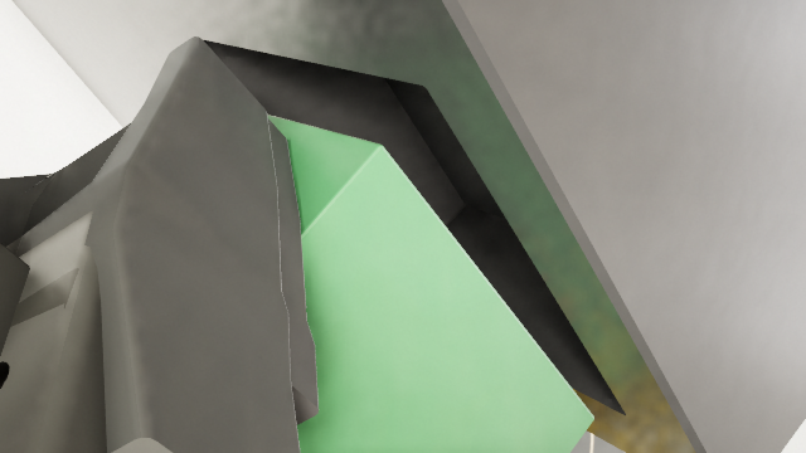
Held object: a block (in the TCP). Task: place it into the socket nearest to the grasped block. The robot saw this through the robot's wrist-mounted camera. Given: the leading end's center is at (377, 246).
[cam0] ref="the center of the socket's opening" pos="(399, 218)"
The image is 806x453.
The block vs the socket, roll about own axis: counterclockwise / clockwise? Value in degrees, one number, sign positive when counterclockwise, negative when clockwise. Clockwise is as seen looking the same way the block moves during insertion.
0.9
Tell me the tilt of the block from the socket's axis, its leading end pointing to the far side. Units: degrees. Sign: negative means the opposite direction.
-1.0
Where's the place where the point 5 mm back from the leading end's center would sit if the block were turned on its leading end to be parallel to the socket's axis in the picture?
(342, 283)
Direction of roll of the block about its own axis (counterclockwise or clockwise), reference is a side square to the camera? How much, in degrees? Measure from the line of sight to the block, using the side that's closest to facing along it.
Clockwise, 35.3°
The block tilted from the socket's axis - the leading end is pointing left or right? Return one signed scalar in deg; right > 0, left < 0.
-3.3
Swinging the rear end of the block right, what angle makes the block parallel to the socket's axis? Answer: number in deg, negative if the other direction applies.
-3.3
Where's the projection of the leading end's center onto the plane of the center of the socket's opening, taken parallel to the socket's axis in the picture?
(400, 223)
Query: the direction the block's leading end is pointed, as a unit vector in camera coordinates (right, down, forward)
[0.62, -0.74, 0.26]
